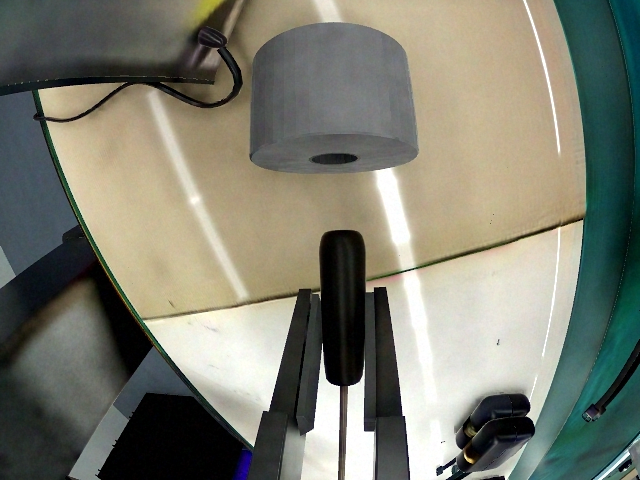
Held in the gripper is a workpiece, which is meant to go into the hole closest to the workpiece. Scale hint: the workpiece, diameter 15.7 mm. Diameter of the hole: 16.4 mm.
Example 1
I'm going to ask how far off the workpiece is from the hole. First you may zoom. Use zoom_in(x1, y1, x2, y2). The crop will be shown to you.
zoom_in(150, 90, 470, 410)
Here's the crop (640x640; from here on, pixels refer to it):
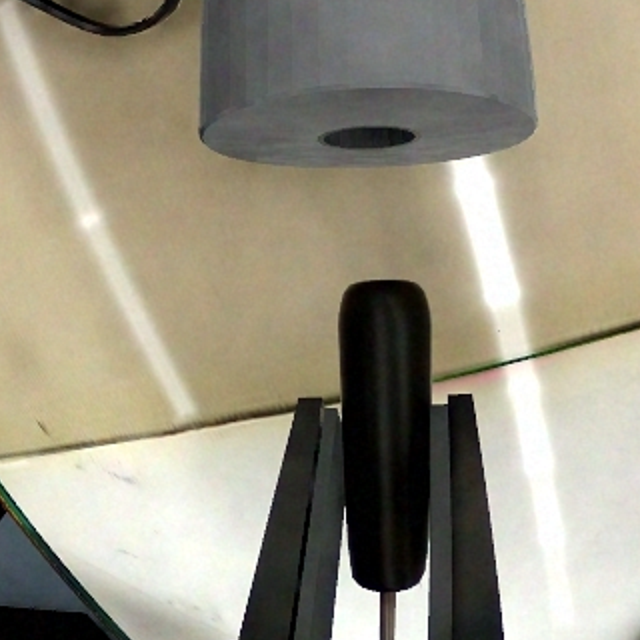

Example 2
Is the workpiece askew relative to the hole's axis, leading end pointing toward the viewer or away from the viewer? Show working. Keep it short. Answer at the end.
Leading end at [383, 281]
50 mm back along its center line: [388, 565]
If it were straight, that would be at [388, 555]
The difference has a component of 10.4 px toward the viewer
At about 2.51 px/mm, that's 10.4 / 2.51 = 4.1 mm
Its back end leans asin(4.1 / 50) = 5° that way, so its leading end points away from the viewer
Answer: away

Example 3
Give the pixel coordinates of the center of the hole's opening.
[369, 138]

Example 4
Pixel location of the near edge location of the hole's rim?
[368, 127]

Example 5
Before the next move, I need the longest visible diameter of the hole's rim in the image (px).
93

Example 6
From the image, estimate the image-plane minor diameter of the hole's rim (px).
21

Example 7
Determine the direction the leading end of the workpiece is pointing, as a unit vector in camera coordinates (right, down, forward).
[-0.02, -1.00, 0.04]

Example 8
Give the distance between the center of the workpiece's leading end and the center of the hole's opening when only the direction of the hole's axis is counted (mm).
25.7

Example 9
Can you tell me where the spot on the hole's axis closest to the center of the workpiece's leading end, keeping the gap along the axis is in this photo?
[374, 281]

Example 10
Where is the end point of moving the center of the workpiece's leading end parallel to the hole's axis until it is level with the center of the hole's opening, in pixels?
[377, 131]

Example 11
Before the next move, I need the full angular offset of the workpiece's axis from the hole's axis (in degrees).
5
